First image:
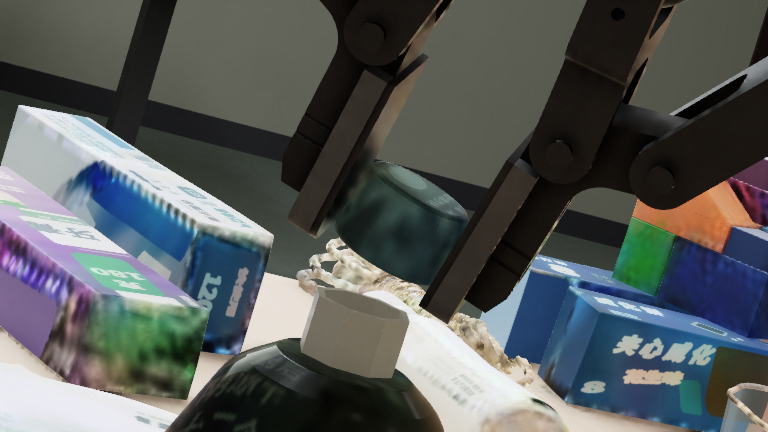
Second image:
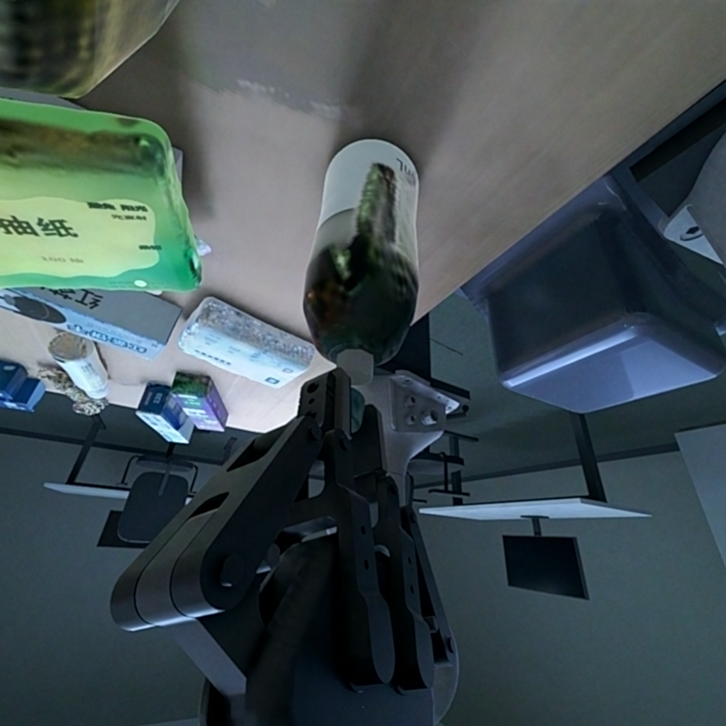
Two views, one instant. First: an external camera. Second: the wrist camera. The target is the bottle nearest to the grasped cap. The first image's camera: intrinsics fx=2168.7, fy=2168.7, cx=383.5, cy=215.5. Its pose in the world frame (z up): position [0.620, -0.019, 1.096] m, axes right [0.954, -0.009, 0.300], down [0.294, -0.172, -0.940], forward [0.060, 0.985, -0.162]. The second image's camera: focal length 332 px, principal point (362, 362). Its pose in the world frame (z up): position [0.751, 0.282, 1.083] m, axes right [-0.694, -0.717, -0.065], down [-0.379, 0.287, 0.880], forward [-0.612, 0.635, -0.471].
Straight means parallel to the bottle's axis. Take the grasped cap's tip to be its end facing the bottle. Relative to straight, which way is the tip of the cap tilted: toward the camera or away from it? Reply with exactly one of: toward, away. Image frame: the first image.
away
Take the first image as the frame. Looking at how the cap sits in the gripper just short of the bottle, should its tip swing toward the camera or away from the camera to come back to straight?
Its tip should swing 4° toward the camera.
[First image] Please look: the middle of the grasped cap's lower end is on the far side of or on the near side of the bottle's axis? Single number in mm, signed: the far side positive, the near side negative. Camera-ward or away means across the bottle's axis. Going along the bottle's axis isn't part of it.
6.5
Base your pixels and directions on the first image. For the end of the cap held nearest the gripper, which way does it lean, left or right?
right
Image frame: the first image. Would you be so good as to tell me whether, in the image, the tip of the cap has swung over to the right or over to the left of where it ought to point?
It has swung 12° over to the left.
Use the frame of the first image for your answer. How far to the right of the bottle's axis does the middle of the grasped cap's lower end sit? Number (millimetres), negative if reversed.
0.8
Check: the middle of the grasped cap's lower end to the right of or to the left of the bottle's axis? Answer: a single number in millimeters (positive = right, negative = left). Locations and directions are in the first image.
0.8
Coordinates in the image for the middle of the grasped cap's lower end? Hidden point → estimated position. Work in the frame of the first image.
(383, 255)
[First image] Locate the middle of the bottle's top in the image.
(363, 304)
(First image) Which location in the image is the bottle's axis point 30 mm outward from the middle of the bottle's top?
(409, 159)
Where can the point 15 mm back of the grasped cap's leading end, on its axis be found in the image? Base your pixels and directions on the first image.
(420, 191)
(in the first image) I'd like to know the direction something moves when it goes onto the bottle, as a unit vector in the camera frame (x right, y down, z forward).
[-0.30, 0.94, 0.16]
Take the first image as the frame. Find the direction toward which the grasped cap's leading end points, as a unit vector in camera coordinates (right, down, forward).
[-0.49, 0.84, 0.22]
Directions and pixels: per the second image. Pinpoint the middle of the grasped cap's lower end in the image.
(342, 397)
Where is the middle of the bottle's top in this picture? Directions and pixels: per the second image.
(353, 378)
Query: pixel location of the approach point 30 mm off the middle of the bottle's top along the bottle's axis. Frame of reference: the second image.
(348, 435)
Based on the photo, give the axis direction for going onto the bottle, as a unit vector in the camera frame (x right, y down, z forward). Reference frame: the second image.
[0.07, -0.88, 0.47]
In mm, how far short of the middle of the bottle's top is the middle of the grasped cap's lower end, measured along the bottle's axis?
9.3 mm
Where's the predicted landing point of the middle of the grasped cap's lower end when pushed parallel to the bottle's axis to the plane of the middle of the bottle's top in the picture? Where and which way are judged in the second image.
(343, 380)
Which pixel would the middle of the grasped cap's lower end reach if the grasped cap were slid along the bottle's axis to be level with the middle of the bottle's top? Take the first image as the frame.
(369, 299)
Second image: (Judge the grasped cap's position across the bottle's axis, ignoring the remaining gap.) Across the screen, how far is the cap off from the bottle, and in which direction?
5.1 mm to the left
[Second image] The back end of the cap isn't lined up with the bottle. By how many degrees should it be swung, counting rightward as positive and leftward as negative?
+6°
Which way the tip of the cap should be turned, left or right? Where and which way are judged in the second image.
It should be turned to the left.
